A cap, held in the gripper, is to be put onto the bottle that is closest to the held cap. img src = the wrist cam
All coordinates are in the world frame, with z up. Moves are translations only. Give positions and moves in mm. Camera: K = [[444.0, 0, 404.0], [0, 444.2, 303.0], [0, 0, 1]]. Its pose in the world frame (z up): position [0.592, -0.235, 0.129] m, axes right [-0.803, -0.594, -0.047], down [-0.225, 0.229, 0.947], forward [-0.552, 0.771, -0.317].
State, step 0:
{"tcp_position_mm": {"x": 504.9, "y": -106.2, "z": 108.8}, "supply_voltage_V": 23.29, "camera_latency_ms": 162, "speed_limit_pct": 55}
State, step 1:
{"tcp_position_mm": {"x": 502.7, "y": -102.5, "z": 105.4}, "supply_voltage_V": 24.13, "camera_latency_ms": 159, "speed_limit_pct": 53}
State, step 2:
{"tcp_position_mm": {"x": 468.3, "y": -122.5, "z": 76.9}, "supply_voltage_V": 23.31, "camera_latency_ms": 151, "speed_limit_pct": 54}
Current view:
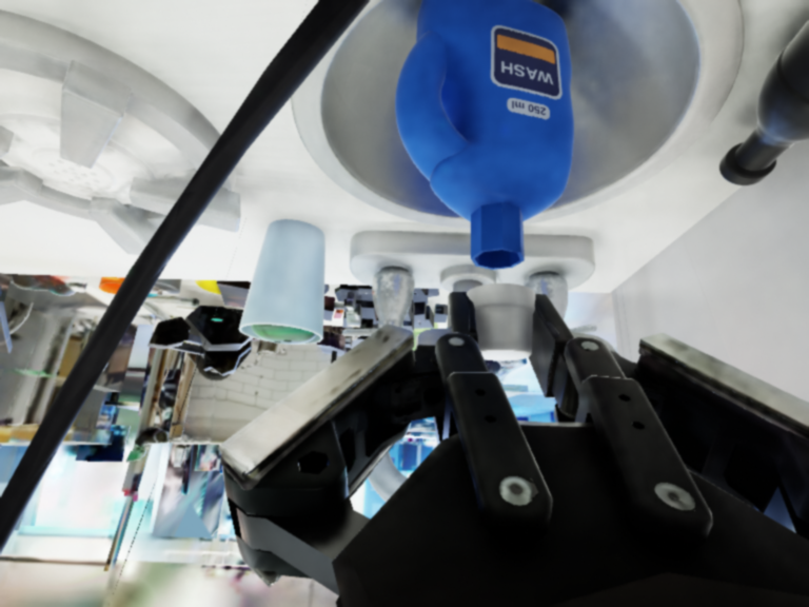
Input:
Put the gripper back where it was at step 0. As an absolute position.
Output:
{"x": 504.9, "y": -106.2, "z": 108.8}

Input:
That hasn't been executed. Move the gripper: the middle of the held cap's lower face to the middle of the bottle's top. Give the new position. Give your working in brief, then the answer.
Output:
Now at {"x": 468.3, "y": -122.5, "z": 76.9}
Move by {"x": 1.6, "y": -0.6, "z": -13.6}
x: 468.3 + 1.6 = 469.9
y: -122.5 - 0.6 = -123.1
z: 76.9 - 13.6 = 63.3
Answer: {"x": 469.9, "y": -123.1, "z": 63.3}

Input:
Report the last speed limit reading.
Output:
54%
